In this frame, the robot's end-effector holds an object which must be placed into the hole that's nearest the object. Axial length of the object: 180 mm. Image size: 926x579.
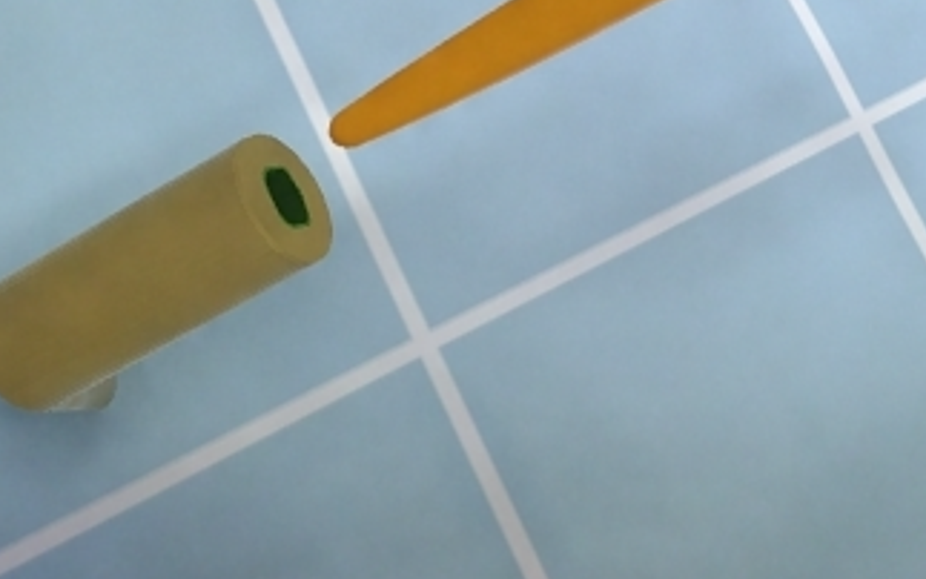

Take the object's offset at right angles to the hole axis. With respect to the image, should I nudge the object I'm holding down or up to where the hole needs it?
down
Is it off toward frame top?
Yes
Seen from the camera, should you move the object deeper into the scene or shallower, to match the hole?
Deeper
